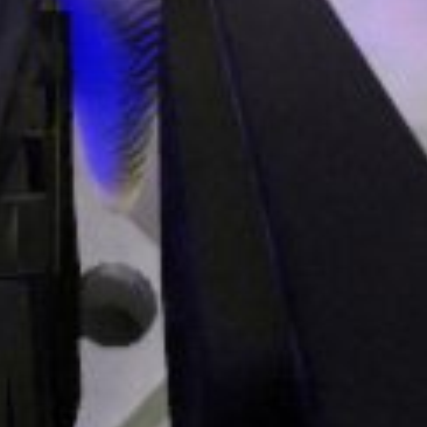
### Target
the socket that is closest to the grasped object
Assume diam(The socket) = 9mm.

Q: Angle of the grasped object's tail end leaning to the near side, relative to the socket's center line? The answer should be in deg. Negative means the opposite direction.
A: -4

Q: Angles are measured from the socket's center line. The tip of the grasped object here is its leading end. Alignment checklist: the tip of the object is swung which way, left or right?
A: right

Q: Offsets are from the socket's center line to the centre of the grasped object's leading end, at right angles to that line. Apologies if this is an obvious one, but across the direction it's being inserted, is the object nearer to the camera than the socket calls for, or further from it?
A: further

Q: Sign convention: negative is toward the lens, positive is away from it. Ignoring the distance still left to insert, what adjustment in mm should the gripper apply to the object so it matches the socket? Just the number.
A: -4.7

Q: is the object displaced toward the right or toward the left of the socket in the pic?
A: toward the left

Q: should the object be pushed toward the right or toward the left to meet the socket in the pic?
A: toward the right
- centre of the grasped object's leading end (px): (118, 201)
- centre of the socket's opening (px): (113, 304)
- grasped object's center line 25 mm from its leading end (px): (113, 51)
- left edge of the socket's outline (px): (69, 296)
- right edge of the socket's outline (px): (157, 312)
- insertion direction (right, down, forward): [-0.02, 0.47, 0.88]
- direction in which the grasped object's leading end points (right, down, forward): [0.05, 0.54, 0.84]
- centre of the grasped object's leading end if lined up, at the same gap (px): (123, 251)
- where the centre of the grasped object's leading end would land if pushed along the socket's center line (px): (109, 259)
